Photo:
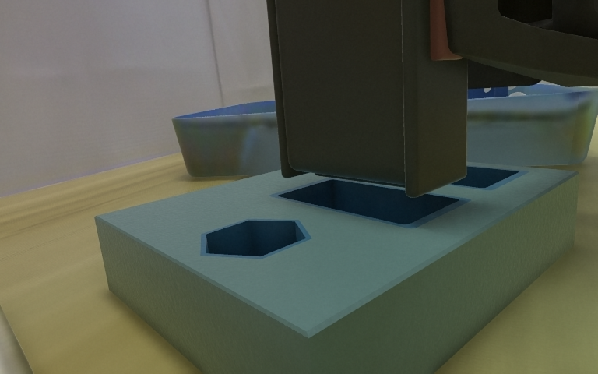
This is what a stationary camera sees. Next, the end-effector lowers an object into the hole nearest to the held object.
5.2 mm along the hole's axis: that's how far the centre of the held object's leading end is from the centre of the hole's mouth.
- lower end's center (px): [367, 181]
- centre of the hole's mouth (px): [361, 197]
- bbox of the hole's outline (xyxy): [275, 179, 461, 225]
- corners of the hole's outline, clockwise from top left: [275, 195], [331, 179], [461, 199], [406, 225]
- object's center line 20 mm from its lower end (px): [364, 112]
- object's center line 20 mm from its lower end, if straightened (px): [364, 112]
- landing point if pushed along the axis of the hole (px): [367, 198]
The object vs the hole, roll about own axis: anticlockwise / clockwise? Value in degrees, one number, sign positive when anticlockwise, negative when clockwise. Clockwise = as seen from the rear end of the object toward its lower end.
1
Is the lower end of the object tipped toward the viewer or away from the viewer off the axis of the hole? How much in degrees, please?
1° toward
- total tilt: 1°
